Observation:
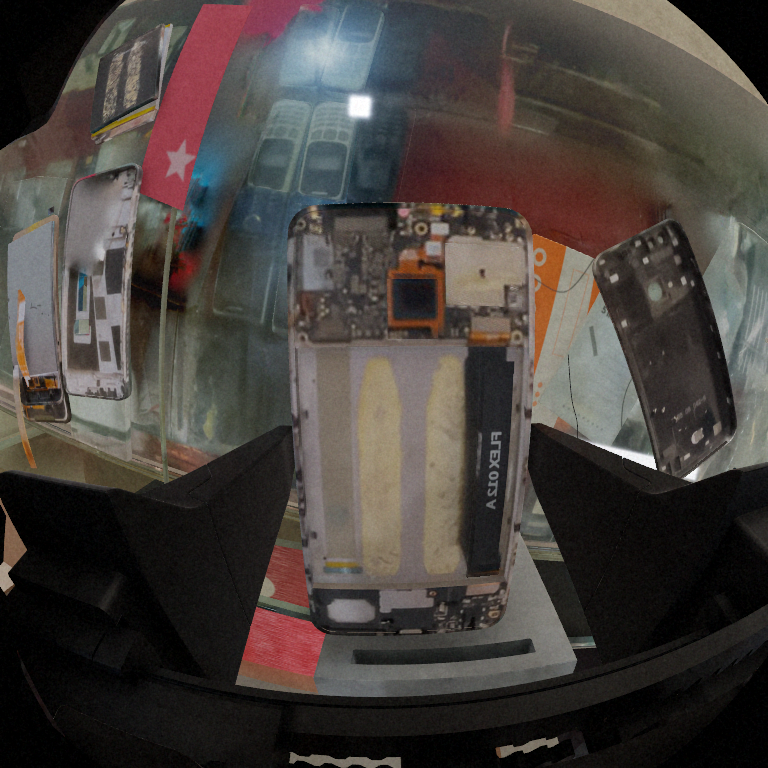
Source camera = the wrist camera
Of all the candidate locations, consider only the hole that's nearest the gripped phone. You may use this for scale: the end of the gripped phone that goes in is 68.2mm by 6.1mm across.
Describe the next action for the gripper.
Tilt the gripped phone's back end 4° left, pivoting on its leading end. Twist it 4° clockwise, as seen from its back end. Move the gripped phone 13 mm right. Then guide it straight in.
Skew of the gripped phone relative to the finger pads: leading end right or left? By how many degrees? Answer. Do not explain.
1° right
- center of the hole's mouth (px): x=443, y=655
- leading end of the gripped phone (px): x=408, y=630
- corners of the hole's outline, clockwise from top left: x=353, y=649, x=531, y=638, x=535, y=652, x=350, y=664
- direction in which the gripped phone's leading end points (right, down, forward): [0.01, 0.99, 0.13]
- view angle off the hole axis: 40°
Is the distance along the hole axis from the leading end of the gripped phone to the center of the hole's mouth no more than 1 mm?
no
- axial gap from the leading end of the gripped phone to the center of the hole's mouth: 16 mm
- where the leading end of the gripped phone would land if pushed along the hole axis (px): x=410, y=656
